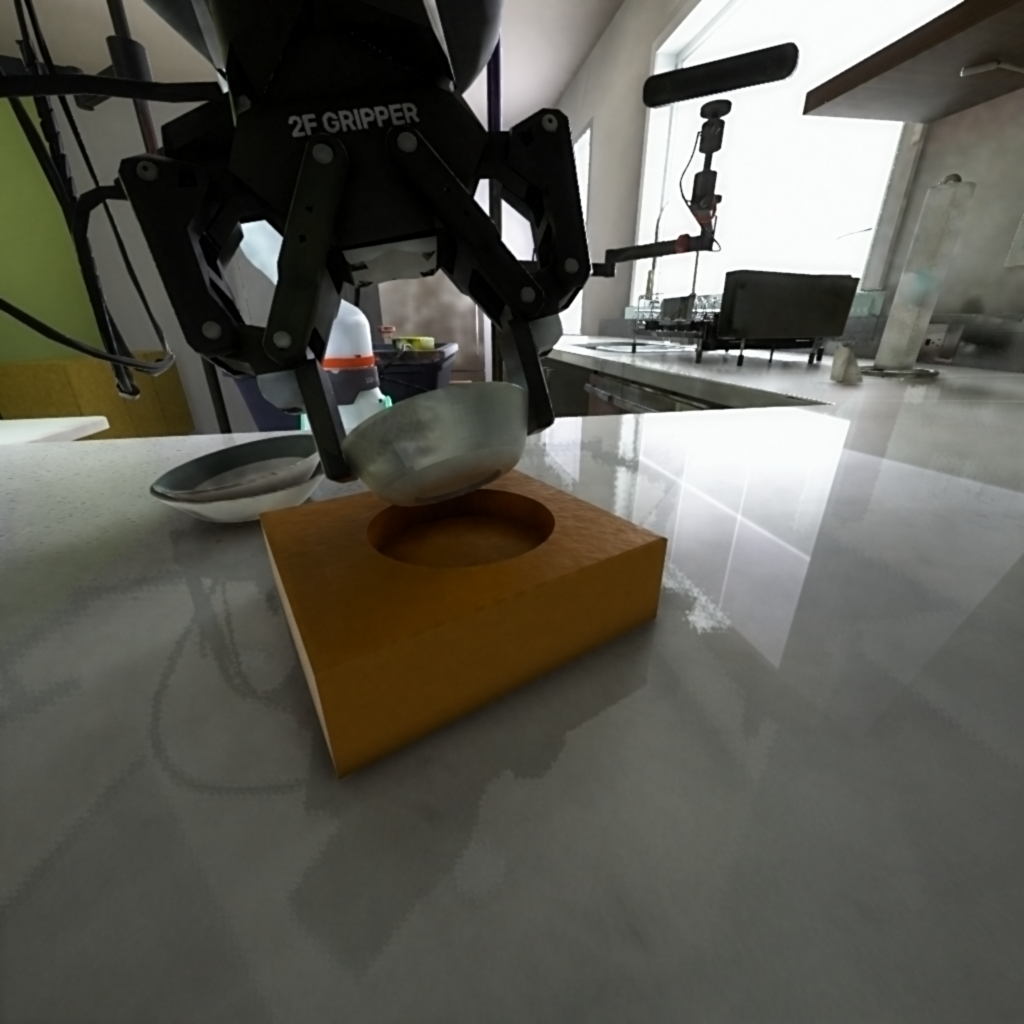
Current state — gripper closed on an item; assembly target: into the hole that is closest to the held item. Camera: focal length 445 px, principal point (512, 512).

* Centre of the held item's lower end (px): (458, 487)
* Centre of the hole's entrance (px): (462, 520)
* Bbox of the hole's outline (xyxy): [366, 488, 554, 567]
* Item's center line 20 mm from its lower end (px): (440, 435)
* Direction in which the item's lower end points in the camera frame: [0.34, 0.93, -0.10]
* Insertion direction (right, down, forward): [0.01, 0.92, 0.40]
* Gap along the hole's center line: 13.3 mm
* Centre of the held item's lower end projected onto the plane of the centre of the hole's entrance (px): (460, 521)
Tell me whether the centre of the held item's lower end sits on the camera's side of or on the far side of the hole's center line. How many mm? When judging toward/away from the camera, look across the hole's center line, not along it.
Camera's side, 0.4 mm
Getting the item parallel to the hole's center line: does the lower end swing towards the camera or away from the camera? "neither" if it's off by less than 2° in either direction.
Away
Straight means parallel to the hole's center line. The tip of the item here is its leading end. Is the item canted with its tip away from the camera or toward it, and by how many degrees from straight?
Tip toward the camera, 31°
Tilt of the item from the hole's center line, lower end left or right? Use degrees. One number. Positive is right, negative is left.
16
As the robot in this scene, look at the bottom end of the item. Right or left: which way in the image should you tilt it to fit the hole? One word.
left
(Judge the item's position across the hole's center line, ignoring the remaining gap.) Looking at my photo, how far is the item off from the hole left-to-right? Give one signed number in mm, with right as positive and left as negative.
-0.9 mm
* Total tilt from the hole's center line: 35°
